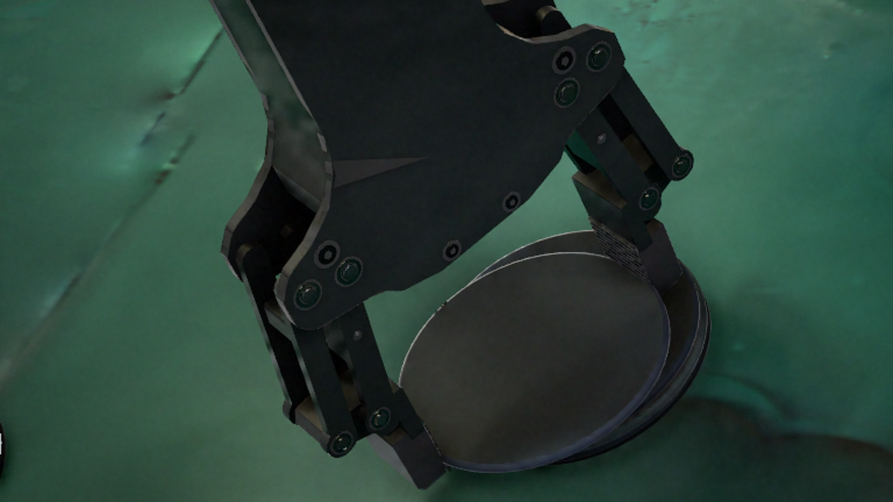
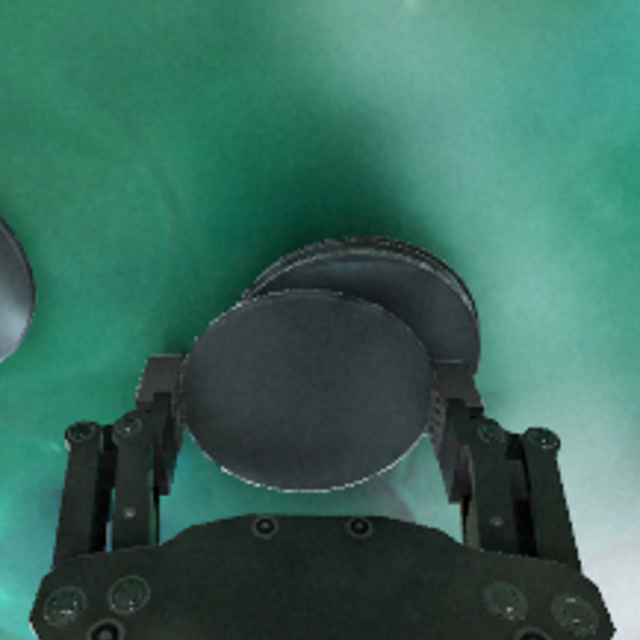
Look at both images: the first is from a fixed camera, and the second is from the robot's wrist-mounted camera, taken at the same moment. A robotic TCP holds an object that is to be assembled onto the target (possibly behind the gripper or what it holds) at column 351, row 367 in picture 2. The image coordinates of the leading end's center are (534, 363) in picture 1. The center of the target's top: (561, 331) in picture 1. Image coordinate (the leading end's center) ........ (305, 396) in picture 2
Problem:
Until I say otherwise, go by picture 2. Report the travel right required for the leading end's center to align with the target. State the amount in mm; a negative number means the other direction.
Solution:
11.8

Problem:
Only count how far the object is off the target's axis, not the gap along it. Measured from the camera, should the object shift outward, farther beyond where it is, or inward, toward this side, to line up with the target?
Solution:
Inward

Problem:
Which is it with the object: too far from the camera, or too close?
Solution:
Too far from the camera, 5.1 mm.

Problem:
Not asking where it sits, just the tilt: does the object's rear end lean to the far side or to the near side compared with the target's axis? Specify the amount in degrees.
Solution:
1° to the near side
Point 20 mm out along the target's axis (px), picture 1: (533, 273)
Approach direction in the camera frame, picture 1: [0.34, 0.66, 0.67]
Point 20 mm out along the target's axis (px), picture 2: (358, 424)
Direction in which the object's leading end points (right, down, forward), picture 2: [0.03, -0.53, 0.85]
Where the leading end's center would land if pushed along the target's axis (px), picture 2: (305, 385)
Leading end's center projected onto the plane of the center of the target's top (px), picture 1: (540, 375)
